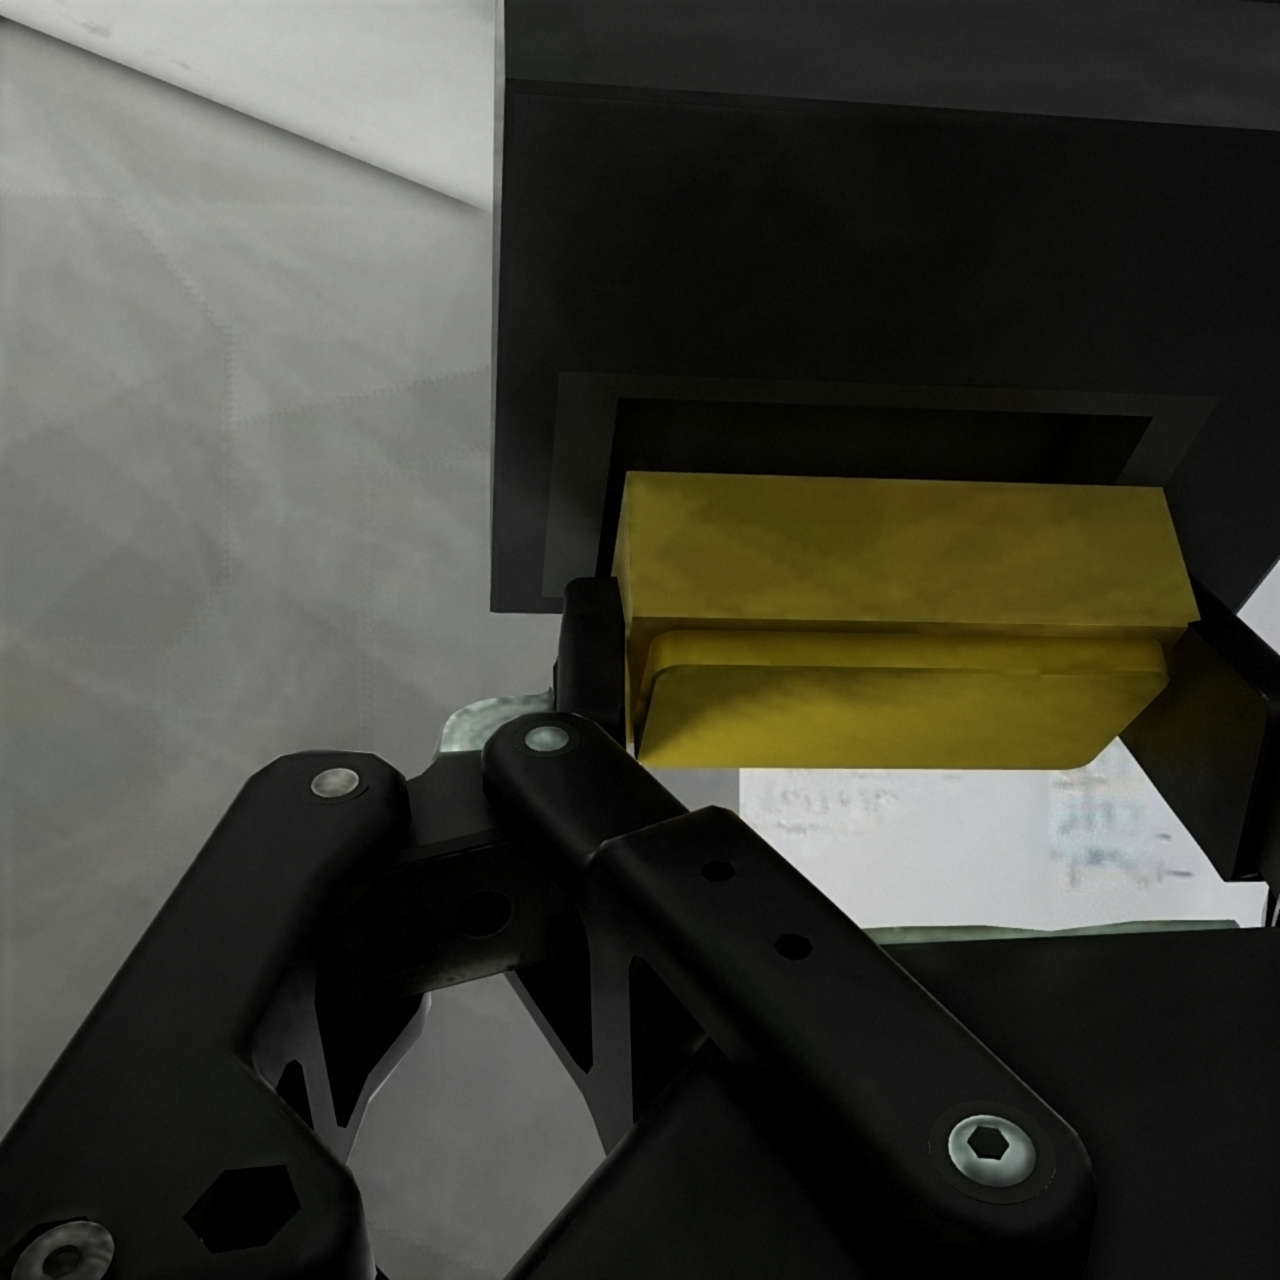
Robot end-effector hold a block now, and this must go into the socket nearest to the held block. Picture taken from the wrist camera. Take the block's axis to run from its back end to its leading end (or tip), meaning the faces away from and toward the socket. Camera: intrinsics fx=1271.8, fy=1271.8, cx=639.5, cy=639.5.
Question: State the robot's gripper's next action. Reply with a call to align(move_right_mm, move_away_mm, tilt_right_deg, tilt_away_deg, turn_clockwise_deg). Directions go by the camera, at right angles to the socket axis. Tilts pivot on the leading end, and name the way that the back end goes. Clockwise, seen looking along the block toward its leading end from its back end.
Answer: align(0.5, -2.3, 4, -6, 1)

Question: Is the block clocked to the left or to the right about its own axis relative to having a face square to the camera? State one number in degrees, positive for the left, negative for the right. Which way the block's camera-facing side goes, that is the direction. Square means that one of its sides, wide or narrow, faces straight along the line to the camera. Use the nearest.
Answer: -19
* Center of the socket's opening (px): [858, 503]
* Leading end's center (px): [866, 554]
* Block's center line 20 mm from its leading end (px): [886, 695]
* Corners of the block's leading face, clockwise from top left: [626, 470], [1163, 486], [1059, 622], [605, 613]
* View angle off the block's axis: 58°
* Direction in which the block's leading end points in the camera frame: [-0.04, -0.87, 0.49]
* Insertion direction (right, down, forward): [-0.07, -0.80, 0.59]
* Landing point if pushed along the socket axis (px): [857, 516]
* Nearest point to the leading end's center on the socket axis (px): [867, 542]
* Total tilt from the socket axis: 7°
